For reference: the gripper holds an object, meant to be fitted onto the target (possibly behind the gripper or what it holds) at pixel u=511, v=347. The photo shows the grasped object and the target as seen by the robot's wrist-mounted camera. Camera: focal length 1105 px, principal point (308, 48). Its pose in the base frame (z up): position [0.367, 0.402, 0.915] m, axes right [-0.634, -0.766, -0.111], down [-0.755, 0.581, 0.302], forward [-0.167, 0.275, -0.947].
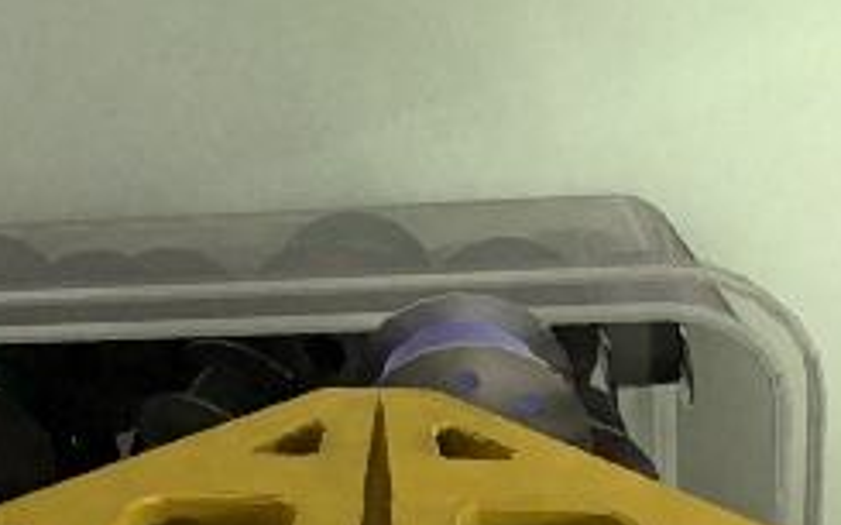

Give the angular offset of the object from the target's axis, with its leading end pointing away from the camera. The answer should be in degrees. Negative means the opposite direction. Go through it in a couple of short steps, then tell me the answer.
If it were straight, the object would be seen about 35° from end-on
It's seen about 34° from end-on
Its back end leans 35 - 34 = 1° closer to the camera, so its leading end points farther from the camera
Final answer: 1
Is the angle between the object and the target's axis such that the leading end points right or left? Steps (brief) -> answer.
Leading end at (461, 392)
10 mm back along its center line: (471, 460)
If it were straight, that would be at (463, 461)
The difference has a component of 8.4 px right
At about 11.77 px/mm, that's 8.4 / 11.77 = 0.7 mm
Its back end leans asin(0.7 / 10) = 4° that way, so its leading end points left
Final answer: Left
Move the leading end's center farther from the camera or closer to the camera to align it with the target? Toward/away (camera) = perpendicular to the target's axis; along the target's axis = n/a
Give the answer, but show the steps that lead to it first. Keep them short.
Leading end at (461, 392), target at (511, 347)
Gap along the axis ≈ 28.4 mm
Pushed straight on, it lands at (456, 248)
Its miss has a component of 100.3 px closer to the camera
Scale that way ≈ 7.39 px/mm
Offset = 100.3 / 7.39 = 13.6 mm
Final answer: Farther
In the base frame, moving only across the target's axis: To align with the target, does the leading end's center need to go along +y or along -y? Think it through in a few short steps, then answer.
Move right ≈ 5.6 mm, along [-0.55, -0.84, 0.00]
Move farther from the camera ≈ 13.6 mm, along [-0.84, 0.55, 0.00]
y: 5.6 × -0.84 + 13.6 × 0.55 = 2.8 mm
Final answer: +y
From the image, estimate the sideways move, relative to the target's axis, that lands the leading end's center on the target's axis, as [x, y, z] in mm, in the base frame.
[-14.4, 2.7, 0.0]
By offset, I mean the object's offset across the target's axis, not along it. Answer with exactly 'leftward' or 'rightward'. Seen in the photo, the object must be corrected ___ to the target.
rightward
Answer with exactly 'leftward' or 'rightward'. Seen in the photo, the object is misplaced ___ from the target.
leftward
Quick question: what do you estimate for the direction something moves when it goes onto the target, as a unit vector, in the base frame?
[0.00, 0.00, -1.00]
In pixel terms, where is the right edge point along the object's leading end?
(573, 383)
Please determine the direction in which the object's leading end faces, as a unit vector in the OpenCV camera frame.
[0.04, -0.29, 0.96]
